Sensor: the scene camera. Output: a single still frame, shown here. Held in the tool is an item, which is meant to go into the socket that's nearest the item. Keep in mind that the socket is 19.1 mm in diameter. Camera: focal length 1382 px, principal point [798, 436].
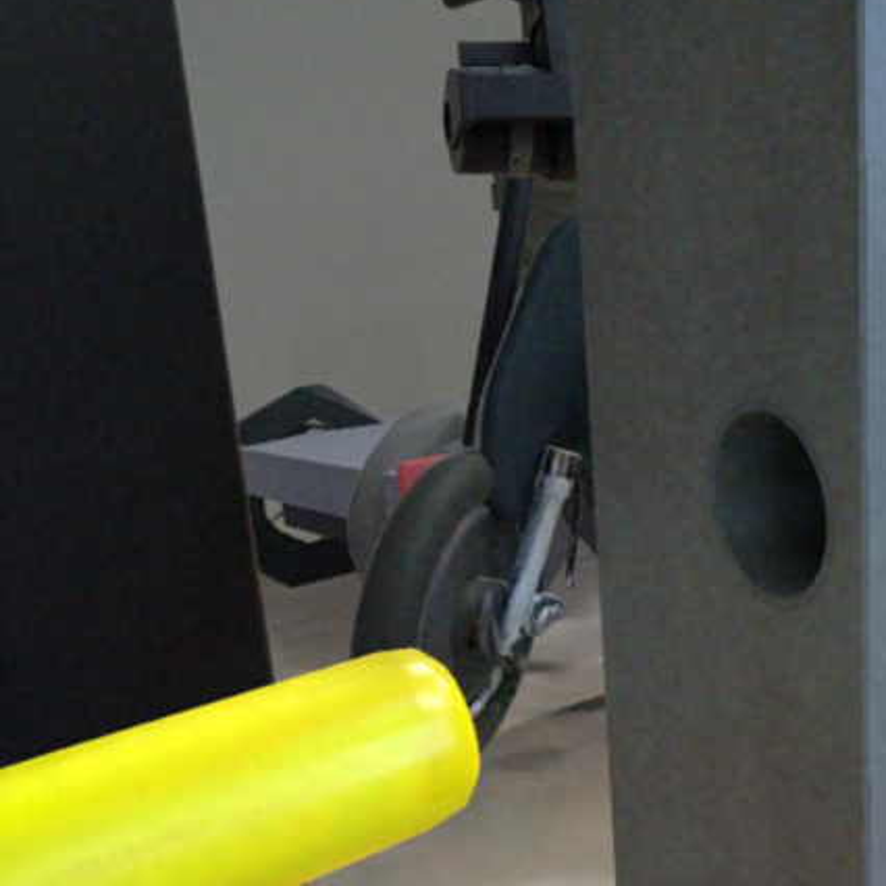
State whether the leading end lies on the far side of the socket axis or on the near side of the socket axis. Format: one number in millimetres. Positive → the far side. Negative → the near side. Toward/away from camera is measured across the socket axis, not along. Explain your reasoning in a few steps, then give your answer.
Leading end at [458, 719], socket at [767, 504]
Gap along the axis ≈ 34.6 mm
Pushed straight in, it lands at [779, 625]
Its miss has a component of 19.1 px to the far side
Scale that way ≈ 5.45 px/mm
Offset = 19.1 / 5.45 = 3.5 mm
Answer: 3.5
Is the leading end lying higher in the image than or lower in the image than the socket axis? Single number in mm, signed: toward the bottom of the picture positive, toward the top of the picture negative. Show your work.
Leading end at [458, 719], socket at [767, 504]
Gap along the axis ≈ 34.6 mm
Pushed straight in, it lands at [779, 625]
Its miss has a component of 120.1 px toward the bottom of the picture
Scale that way ≈ 9.95 px/mm
Offset = 120.1 / 9.95 = 12.1 mm
Answer: 12.1
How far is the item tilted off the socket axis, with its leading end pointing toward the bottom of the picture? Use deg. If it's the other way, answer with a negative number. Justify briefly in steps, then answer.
Leading end at [458, 719]
30 mm back along its center line: [83, 857]
If it were straight, that would be at [78, 830]
The difference has a component of 27.9 px toward the bottom of the picture
At about 13.55 px/mm, that's 27.9 / 13.55 = 2.1 mm
Its rear end leans asin(2.1 / 30) = 4° that way, so its leading end points toward the top of the picture
Answer: -4
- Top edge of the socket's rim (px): [744, 412]
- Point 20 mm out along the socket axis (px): [590, 545]
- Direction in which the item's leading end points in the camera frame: [0.80, -0.23, 0.56]
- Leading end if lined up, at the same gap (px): [440, 579]
